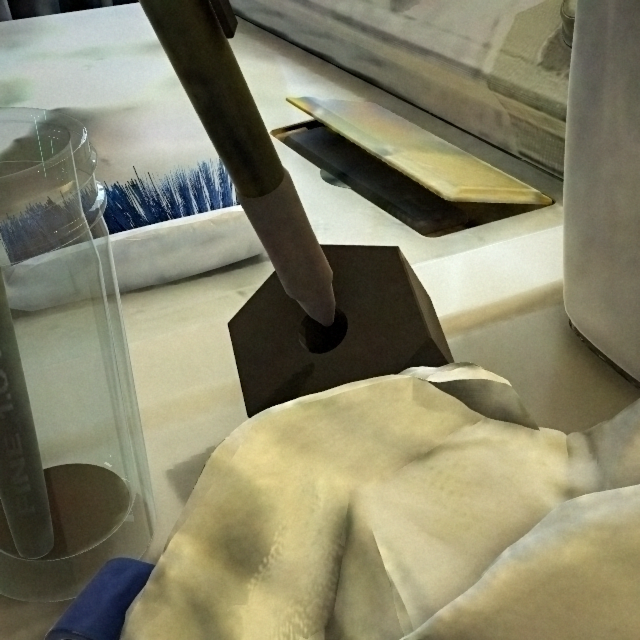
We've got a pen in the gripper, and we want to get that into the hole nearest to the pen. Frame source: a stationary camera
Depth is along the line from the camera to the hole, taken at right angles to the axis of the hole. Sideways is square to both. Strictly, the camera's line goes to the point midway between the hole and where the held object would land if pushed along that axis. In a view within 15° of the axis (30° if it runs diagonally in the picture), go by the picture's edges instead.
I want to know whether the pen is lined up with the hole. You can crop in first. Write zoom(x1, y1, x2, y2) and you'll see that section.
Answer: zoom(240, 180, 450, 390)
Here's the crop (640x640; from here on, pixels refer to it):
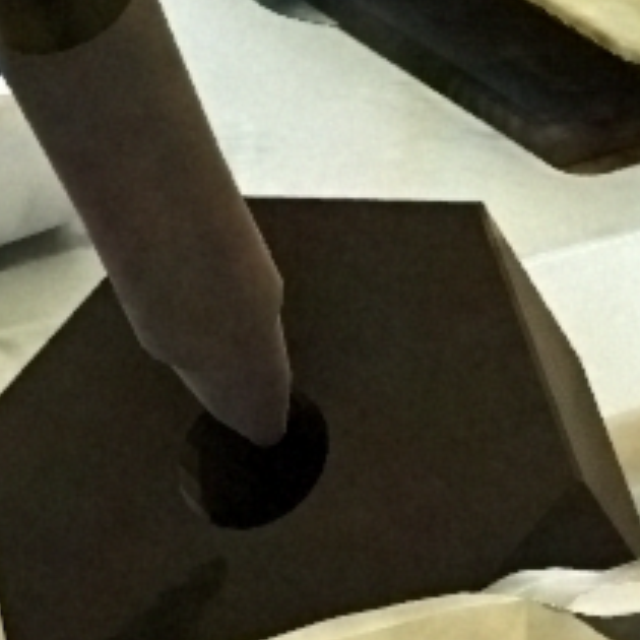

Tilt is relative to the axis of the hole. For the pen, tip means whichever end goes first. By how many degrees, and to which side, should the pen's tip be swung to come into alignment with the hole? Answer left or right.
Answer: 10 degrees, right

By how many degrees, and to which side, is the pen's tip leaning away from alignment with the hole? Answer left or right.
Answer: 10 degrees, left

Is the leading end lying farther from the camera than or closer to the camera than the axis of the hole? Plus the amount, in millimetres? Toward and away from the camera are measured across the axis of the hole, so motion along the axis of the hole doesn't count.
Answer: closer, 4 mm
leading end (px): [269, 432]

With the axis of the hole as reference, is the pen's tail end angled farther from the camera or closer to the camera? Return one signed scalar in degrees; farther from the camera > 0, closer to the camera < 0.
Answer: +3

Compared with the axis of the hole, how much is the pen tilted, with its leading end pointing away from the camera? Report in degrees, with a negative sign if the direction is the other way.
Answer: -3
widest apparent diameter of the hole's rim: 162 px
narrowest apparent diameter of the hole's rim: 132 px
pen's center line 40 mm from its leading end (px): [102, 80]
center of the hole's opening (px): [252, 455]
